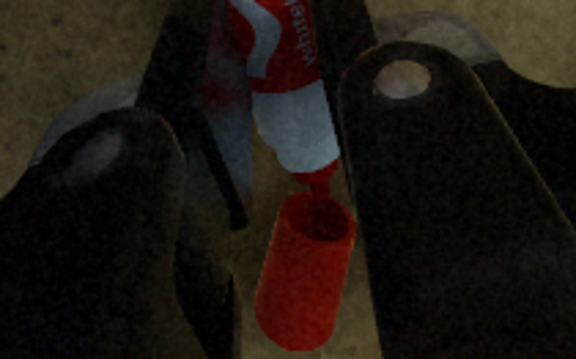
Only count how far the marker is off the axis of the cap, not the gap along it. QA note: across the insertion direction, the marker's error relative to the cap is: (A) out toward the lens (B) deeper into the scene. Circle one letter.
A
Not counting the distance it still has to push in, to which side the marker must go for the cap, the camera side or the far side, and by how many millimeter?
To the far side, 7.1 mm.
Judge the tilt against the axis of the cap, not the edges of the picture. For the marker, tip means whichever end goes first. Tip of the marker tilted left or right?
Right
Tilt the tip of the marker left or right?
Left
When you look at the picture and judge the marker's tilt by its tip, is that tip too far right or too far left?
The tip is too far right.
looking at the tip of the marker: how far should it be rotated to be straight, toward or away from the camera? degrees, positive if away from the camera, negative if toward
-11°
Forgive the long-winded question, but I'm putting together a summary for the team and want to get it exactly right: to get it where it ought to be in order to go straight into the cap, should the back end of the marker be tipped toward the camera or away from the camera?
Away
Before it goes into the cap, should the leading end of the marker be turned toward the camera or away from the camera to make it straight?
toward
